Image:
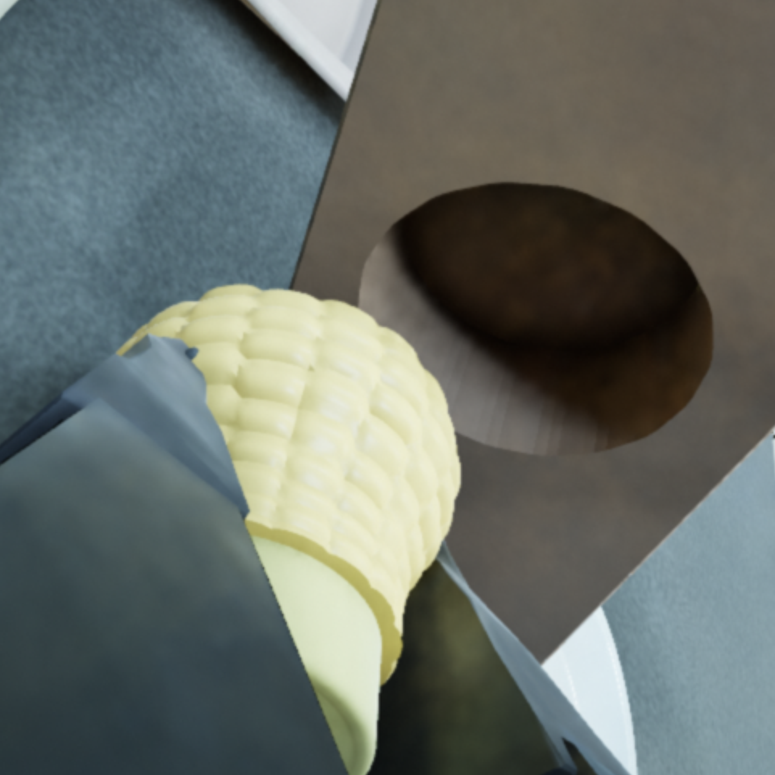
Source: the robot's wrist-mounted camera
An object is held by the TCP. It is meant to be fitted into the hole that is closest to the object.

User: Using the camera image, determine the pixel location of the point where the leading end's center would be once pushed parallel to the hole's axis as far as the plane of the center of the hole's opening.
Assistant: [336, 310]
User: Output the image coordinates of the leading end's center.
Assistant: [277, 423]
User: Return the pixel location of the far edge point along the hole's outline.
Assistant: [469, 438]
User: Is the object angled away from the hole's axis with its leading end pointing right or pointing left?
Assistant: left
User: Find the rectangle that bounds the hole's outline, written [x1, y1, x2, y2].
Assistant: [359, 182, 713, 455]
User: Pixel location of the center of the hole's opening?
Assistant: [523, 333]
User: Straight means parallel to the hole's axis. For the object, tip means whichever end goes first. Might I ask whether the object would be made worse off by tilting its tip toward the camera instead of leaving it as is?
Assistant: No
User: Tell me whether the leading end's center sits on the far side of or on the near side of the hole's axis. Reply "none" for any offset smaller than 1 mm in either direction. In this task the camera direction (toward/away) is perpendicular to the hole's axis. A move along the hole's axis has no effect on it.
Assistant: far side
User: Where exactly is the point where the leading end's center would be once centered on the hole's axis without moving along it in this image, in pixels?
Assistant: [490, 460]
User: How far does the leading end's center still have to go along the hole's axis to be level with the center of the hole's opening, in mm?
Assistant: 21.0 mm
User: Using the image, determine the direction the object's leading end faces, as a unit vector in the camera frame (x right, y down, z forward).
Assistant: [0.14, -0.56, 0.82]
